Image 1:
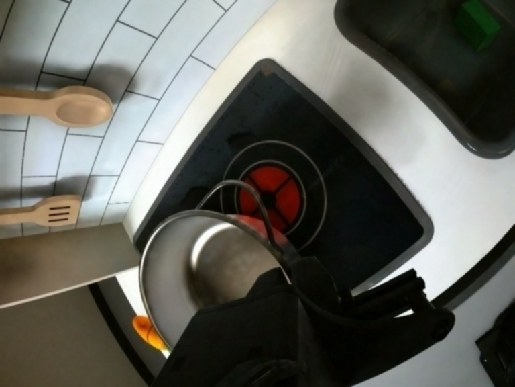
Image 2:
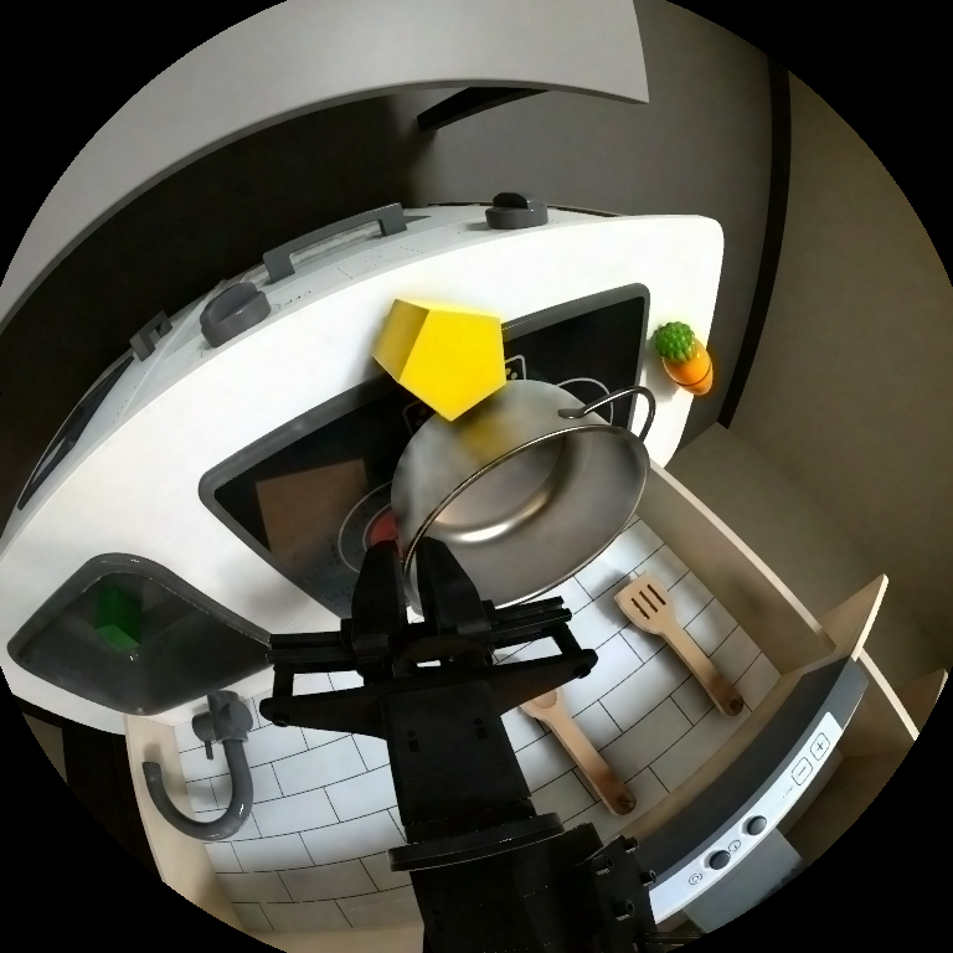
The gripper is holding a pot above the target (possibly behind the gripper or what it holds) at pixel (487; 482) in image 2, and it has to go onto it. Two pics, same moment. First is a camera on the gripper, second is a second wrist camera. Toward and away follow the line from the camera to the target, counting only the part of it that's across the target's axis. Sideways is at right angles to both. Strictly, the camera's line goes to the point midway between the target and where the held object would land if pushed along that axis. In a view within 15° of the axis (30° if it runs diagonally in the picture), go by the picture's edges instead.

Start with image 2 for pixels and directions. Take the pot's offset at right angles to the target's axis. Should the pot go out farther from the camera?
Yes
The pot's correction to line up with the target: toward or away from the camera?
Away
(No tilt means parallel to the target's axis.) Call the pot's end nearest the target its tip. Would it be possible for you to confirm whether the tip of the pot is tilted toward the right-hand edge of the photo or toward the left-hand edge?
It is tilted toward the right-hand edge.
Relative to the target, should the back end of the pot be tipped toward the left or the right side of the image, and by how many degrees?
Toward the right side, 6.1 degrees
